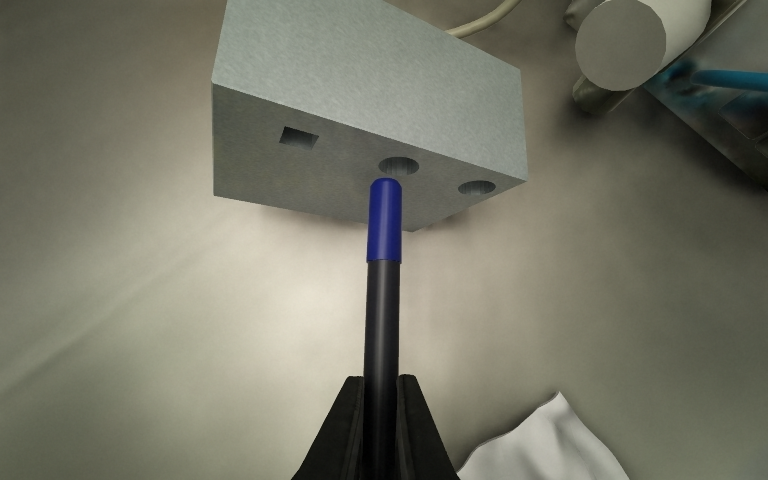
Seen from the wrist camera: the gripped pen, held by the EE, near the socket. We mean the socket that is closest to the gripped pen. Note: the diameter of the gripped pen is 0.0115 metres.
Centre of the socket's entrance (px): [398, 166]
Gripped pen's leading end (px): [386, 183]
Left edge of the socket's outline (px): [378, 166]
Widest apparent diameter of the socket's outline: 41 px
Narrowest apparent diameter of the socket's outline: 19 px
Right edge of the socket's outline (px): [419, 167]
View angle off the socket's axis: 62.7°
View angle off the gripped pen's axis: 65.5°
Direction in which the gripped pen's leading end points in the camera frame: [0.03, -0.97, 0.26]
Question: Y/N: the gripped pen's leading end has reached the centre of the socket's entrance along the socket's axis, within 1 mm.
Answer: No
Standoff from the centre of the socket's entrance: 9 mm
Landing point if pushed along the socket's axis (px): [387, 159]
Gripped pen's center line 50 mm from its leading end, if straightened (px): [379, 333]
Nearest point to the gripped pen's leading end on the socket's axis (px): [398, 190]
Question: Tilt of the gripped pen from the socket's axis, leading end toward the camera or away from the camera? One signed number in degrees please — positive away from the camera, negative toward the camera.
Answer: 0.0
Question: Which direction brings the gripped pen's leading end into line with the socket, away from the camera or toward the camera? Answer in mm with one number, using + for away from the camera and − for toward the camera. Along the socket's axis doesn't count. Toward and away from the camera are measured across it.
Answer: 5
